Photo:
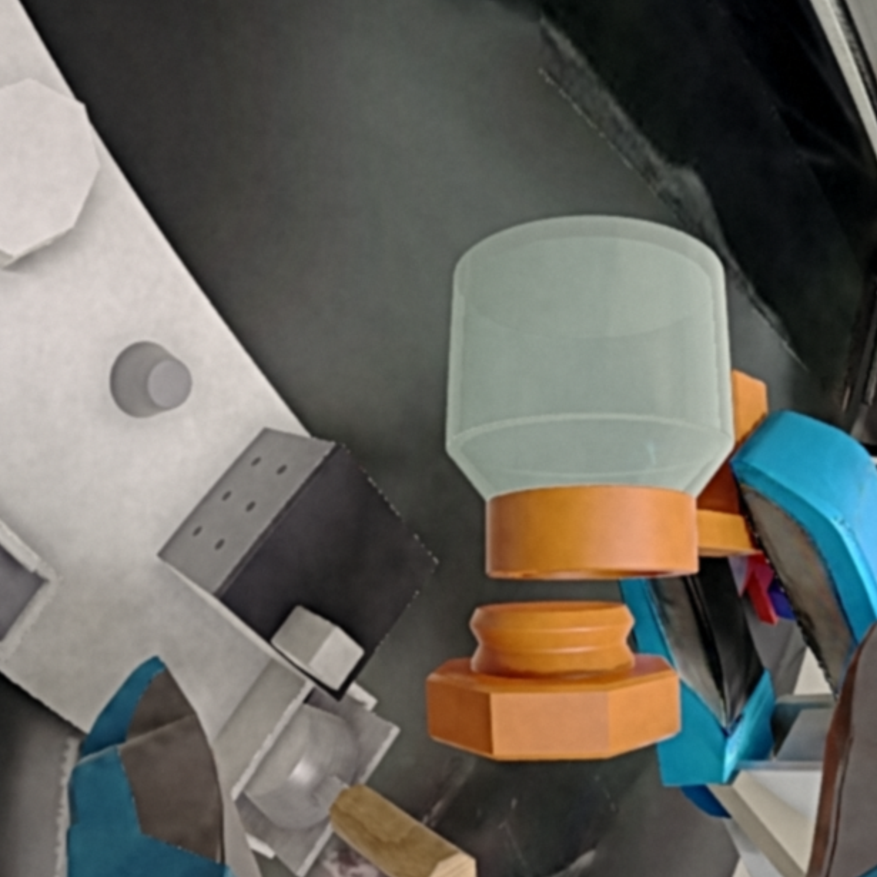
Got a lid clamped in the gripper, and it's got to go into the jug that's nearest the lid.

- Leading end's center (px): (551,606)
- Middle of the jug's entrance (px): (592,574)
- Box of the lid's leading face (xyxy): [473, 601, 629, 612]
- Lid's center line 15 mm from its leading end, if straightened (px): (553,687)
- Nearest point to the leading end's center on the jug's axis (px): (593,606)
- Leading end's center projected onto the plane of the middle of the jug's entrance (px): (550,574)

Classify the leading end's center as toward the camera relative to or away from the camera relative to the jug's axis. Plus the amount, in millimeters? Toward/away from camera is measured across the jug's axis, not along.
Unclear from this view: somewhere between 12.0 mm toward and 9.0 mm away. I'd look again from closer, or from another side.

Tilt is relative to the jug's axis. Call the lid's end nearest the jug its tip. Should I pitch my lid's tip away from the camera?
Yes.

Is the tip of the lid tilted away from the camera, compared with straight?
No

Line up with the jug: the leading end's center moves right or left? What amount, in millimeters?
7.8 mm right

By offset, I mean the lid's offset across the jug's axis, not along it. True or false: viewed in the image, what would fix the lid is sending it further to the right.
True

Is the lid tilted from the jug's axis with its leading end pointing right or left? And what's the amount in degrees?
0.4 degrees left
